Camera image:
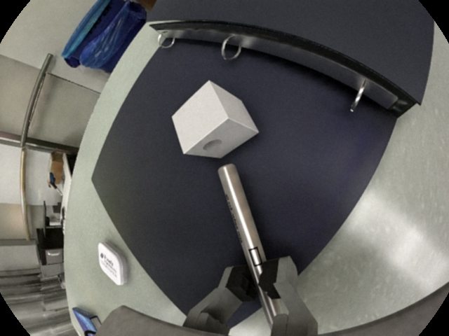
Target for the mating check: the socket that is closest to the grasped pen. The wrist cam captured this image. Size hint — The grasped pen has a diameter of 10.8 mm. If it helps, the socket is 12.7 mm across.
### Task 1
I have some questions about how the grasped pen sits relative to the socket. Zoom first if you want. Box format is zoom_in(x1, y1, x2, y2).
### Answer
zoom_in(150, 110, 290, 250)
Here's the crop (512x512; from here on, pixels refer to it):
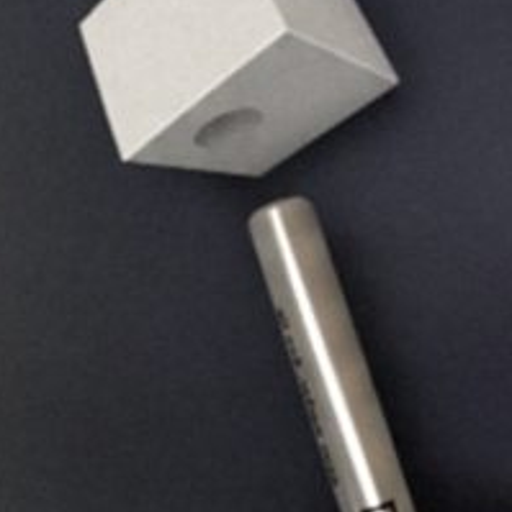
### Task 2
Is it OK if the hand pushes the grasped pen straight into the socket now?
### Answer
No. Swing the grasped pen's tail end 4.5° right, pivoting on its leading end. Move the grasped pen 2 mm left and 2 mm away from the camera. Then push it straight in.
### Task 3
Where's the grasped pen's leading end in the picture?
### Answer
[278, 209]
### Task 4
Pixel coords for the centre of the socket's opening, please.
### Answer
[229, 128]
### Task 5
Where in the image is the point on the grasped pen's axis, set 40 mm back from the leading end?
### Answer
[357, 447]
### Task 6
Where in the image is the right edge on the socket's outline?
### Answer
[263, 114]
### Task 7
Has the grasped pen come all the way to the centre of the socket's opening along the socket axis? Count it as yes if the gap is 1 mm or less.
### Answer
No
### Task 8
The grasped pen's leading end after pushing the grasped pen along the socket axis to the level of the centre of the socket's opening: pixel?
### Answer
[240, 119]
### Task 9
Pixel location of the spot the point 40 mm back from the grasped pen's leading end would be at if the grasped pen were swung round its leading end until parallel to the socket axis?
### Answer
[376, 440]
